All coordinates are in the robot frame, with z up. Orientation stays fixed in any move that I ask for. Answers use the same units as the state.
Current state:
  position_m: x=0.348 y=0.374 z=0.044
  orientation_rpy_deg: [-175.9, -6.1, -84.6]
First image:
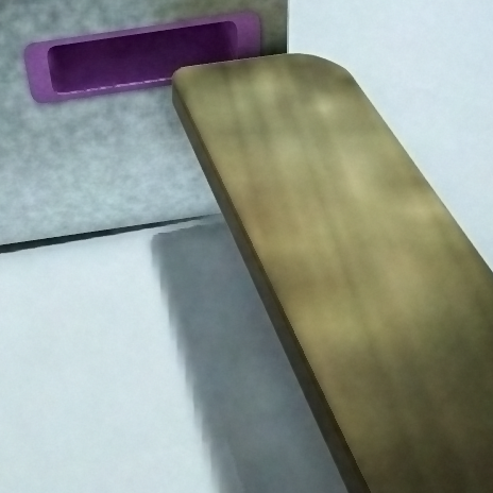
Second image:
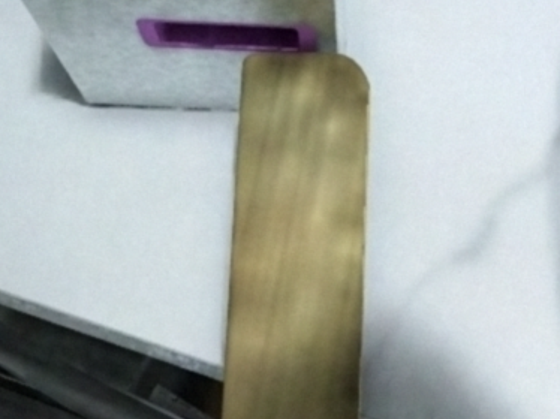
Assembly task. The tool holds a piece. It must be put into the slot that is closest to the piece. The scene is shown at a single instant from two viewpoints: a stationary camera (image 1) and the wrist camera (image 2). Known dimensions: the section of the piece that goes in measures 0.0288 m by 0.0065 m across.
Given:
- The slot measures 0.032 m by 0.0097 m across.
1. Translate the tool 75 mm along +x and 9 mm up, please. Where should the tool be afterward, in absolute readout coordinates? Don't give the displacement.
x=0.423 y=0.374 z=0.053
